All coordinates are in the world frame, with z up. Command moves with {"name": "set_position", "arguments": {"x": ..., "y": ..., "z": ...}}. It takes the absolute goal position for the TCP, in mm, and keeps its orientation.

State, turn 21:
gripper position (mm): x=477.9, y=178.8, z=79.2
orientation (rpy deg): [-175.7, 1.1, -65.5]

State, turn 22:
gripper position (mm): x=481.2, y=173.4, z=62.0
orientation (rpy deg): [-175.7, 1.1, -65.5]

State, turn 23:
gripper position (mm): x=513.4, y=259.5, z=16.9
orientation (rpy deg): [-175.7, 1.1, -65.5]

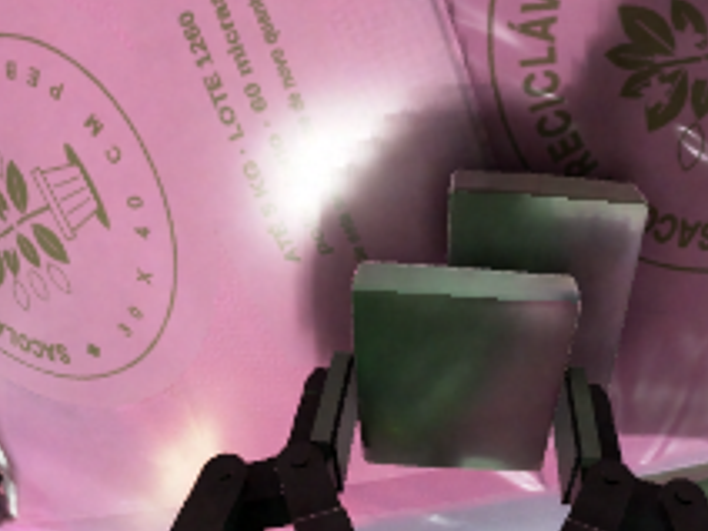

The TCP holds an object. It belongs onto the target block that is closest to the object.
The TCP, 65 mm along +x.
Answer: {"name": "set_position", "arguments": {"x": 578.4, "y": 259.5, "z": 16.9}}

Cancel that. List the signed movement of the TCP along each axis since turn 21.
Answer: x=35.5, y=80.7, z=-62.3

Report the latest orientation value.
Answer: [-175.7, 1.1, -65.5]
